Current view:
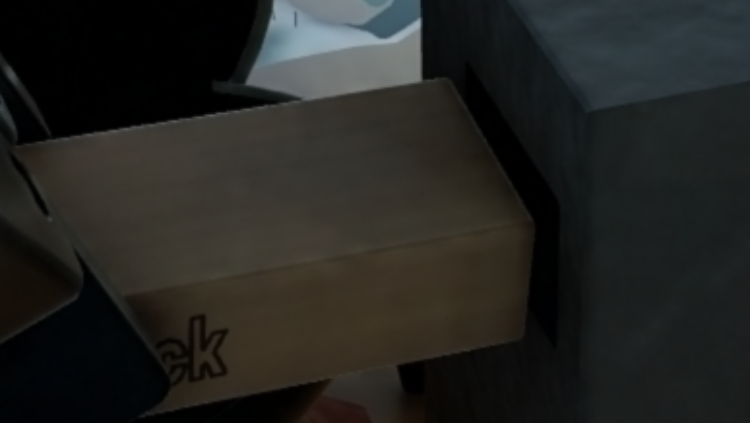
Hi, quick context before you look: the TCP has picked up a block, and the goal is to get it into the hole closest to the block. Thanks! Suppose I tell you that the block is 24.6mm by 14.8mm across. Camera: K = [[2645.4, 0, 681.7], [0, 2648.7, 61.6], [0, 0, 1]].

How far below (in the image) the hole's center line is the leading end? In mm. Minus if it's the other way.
0
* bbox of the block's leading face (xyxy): [440, 73, 538, 341]
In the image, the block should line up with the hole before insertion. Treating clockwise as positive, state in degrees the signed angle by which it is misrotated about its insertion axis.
+5°
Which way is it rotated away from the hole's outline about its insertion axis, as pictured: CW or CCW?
CW
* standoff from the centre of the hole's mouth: 2 mm
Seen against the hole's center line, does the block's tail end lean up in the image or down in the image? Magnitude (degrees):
up, 1°
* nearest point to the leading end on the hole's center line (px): [486, 206]
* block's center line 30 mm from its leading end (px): [189, 259]
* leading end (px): [486, 205]
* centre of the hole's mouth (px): [510, 202]
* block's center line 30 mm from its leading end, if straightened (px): [187, 264]
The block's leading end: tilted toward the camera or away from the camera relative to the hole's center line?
away
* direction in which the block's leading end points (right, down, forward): [0.91, -0.15, 0.39]
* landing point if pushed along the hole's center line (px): [510, 200]
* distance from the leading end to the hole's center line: 0 mm
